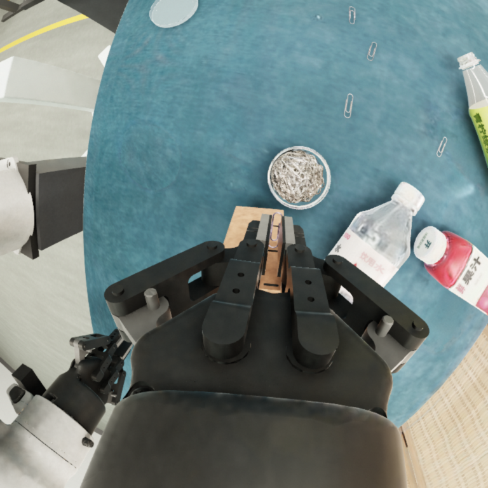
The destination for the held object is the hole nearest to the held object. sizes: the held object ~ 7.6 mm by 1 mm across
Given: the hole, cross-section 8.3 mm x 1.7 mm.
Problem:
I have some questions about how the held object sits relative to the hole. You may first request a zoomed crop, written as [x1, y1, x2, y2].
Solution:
[220, 180, 320, 280]
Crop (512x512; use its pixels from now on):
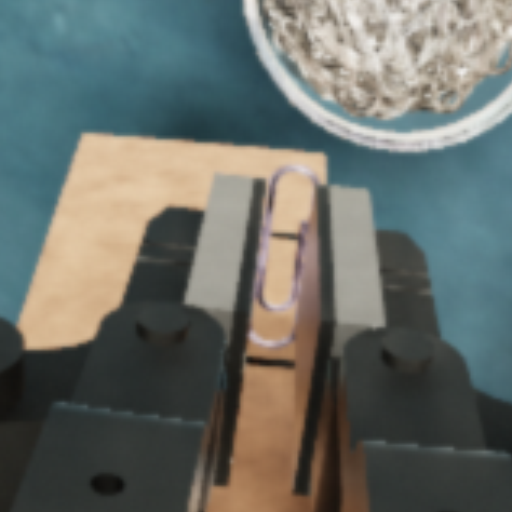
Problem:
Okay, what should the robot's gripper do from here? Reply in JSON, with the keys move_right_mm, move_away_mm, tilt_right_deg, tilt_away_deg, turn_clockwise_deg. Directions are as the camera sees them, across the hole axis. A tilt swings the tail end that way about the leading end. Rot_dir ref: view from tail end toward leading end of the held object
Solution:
{"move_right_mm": 0.5, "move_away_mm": 0.0, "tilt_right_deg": -1, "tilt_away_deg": 1, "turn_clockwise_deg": 0}
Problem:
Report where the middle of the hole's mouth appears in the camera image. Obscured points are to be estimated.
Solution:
(271, 362)
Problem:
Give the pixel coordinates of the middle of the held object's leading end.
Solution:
(269, 347)
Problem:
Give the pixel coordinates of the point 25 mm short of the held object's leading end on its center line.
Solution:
(290, 190)
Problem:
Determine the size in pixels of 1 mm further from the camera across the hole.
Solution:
4.4
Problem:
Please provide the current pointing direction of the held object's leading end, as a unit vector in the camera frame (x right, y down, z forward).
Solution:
[-0.04, 0.80, 0.60]
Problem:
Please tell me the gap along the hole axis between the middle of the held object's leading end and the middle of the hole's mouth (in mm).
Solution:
2 mm
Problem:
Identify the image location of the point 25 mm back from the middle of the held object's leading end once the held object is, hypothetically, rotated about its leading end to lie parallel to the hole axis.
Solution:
(287, 189)
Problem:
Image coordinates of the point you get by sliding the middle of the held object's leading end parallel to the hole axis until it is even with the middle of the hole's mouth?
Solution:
(267, 362)
